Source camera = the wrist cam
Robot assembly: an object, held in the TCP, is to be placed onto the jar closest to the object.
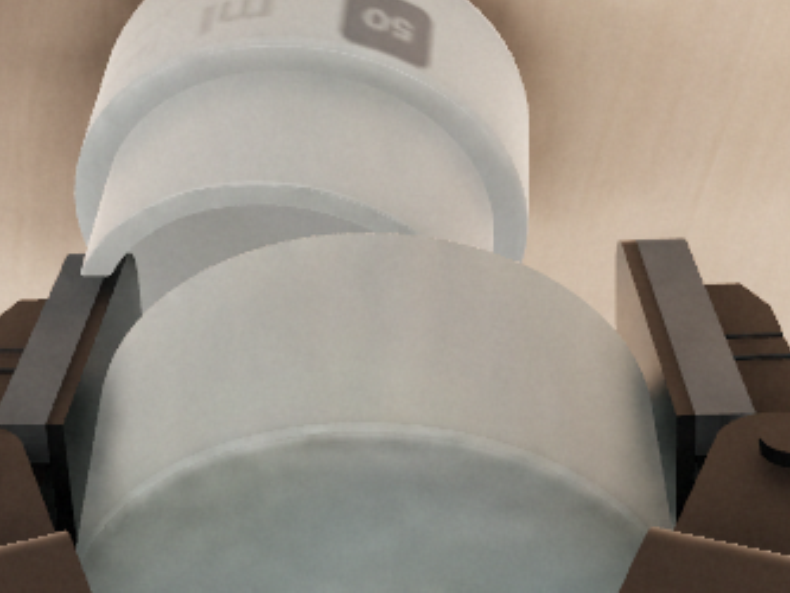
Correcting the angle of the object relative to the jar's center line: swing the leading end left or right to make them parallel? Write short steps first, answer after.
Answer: Leading end at (372, 434)
10 mm back along its center line: (372, 518)
If it were straight, that would be at (365, 517)
The difference has a component of 7.7 px right
At about 10.87 px/mm, that's 7.7 / 10.87 = 0.7 mm
Its back end leans asin(0.7 / 10) = 4° that way, so its leading end points left
Answer: right
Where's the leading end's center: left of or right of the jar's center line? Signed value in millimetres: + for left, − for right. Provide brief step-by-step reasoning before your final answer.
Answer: Leading end at (372, 434), jar at (278, 342)
Gap along the axis ≈ 13.8 mm
Pushed straight on, it lands at (382, 331)
Its miss has a component of 102.1 px right
Scale that way ≈ 9.64 px/mm
Offset = 102.1 / 9.64 = 10.6 mm
Answer: -10.6
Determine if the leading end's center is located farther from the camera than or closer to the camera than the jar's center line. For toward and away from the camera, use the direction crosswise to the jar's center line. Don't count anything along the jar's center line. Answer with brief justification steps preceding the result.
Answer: Leading end at (372, 434), jar at (278, 342)
Gap along the axis ≈ 13.8 mm
Pushed straight on, it lands at (382, 331)
Its miss has a component of 25.5 px closer to the camera
Scale that way ≈ 6.71 px/mm
Offset = 25.5 / 6.71 = 3.8 mm
Answer: closer
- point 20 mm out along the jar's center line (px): (254, 494)
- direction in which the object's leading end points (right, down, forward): [0.07, -0.59, 0.81]
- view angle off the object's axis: 49°
